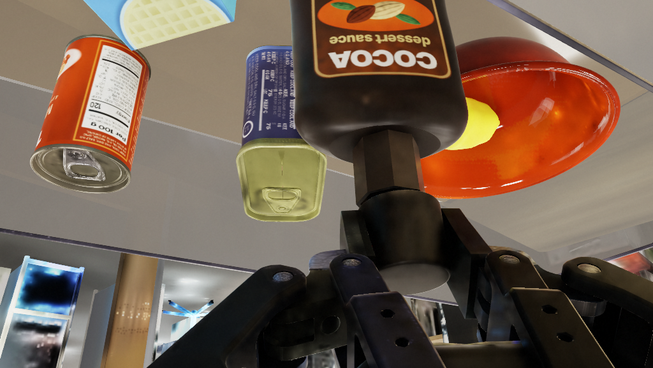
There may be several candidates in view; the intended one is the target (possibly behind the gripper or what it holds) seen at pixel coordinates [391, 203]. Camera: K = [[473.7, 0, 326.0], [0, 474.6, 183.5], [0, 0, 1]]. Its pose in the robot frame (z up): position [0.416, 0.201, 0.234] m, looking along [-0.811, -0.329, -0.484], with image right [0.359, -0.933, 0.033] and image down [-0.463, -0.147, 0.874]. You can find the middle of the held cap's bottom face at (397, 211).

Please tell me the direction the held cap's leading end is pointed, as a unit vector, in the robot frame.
[-0.07, -0.03, -1.00]

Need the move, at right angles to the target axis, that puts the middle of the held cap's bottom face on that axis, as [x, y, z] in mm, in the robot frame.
[1.0, 3.0, 0.0]

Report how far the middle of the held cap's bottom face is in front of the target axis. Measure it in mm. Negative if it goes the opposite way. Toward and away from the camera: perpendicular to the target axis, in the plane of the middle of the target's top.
-2

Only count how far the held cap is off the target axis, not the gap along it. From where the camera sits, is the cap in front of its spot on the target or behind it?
behind

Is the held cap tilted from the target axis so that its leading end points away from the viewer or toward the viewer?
away

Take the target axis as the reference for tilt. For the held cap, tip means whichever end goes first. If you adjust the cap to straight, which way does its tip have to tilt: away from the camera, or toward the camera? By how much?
Toward the camera, 4 degrees

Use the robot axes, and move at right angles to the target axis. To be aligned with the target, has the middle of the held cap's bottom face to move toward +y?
yes

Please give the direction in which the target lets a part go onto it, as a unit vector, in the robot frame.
[0.00, 0.00, -1.00]

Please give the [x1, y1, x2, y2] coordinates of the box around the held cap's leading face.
[356, 189, 440, 231]

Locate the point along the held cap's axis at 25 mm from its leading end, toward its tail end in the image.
(406, 277)

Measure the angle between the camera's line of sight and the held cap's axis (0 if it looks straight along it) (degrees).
61 degrees

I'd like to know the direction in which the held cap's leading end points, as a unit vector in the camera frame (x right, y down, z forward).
[-0.03, -0.84, 0.55]

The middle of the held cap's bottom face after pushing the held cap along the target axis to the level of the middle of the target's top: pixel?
(397, 205)

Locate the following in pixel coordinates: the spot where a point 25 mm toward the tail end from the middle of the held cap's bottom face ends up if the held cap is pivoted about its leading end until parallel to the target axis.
(405, 278)
